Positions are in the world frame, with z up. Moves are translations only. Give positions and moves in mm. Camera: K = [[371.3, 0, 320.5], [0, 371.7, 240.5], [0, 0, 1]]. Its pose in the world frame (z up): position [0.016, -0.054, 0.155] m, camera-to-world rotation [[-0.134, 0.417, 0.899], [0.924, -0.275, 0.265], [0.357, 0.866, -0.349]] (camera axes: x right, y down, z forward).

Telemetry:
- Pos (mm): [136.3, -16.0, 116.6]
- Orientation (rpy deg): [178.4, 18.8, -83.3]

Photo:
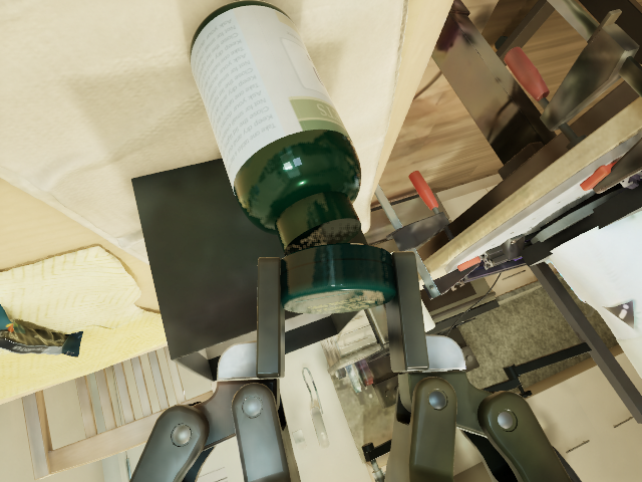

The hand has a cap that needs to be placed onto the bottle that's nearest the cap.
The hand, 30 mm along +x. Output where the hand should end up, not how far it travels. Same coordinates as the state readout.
[166.3, -16.0, 116.6]
